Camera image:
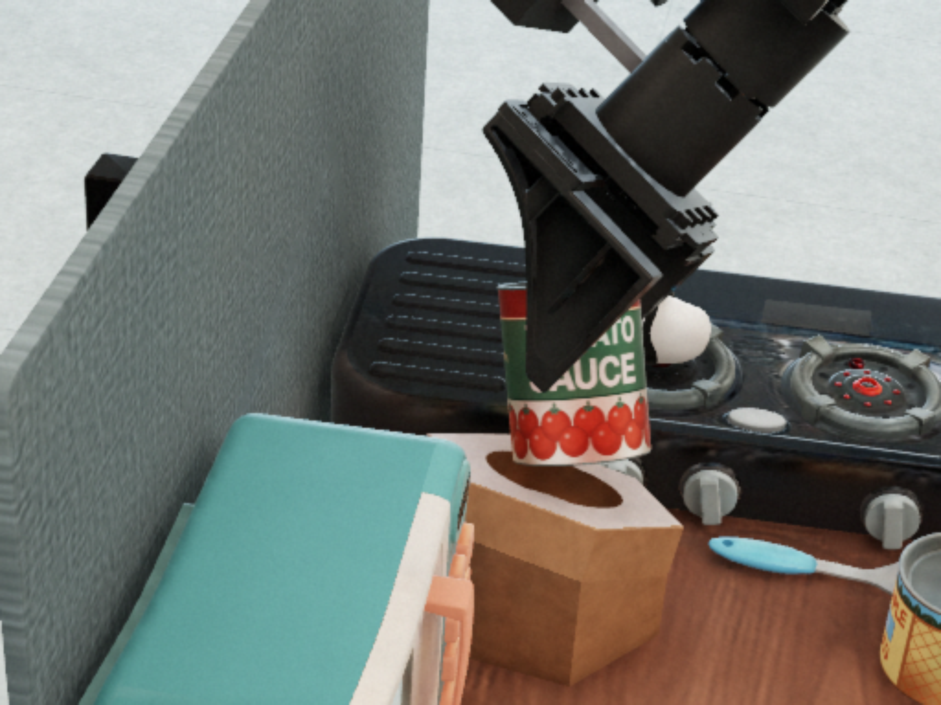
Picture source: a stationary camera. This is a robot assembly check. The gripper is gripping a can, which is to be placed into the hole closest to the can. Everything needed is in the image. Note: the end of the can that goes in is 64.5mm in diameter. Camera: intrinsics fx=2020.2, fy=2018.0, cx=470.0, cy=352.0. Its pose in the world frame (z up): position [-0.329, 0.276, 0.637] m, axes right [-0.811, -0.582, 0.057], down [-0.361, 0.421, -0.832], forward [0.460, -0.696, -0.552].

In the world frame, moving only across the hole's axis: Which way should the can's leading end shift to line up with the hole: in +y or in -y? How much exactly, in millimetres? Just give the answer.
+y, 1.1 mm
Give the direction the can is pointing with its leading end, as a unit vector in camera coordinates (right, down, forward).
[0.08, 0.99, 0.08]
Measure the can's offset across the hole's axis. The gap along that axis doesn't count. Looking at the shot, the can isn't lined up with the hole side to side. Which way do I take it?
Left
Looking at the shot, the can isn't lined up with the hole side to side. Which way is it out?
Right
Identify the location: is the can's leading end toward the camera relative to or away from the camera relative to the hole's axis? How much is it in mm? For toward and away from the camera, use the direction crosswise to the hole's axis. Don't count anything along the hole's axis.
Unclear from this view: somewhere between 7.0 mm toward and 7.0 mm away. I'd look again from closer, or from another side.
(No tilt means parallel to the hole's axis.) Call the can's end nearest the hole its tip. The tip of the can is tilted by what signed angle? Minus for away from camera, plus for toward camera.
+6°
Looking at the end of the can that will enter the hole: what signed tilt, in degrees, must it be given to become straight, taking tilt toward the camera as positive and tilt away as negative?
-6°
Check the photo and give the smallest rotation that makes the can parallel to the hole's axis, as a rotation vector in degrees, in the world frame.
[4, -21, -10]
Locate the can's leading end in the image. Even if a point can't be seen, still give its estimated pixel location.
[582, 455]
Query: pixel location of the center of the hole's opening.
[554, 478]
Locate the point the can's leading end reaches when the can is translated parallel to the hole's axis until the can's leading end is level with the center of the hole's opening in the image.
[571, 486]
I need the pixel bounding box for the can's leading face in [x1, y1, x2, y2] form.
[513, 445, 651, 466]
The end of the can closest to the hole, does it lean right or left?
It leans right.
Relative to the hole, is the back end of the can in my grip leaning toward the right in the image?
No
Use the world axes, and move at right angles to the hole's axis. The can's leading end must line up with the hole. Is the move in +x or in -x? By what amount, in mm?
+x, 9.2 mm
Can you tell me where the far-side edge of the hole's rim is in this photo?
[560, 462]
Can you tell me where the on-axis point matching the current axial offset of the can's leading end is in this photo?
[564, 448]
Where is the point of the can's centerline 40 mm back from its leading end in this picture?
[575, 370]
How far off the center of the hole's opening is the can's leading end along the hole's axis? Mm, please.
15.4 mm
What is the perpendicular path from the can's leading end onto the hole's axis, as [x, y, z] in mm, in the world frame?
[9.2, 1.1, 0.5]
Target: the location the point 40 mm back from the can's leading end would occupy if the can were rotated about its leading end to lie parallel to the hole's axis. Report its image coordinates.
[608, 376]
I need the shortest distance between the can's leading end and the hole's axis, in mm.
9.3 mm
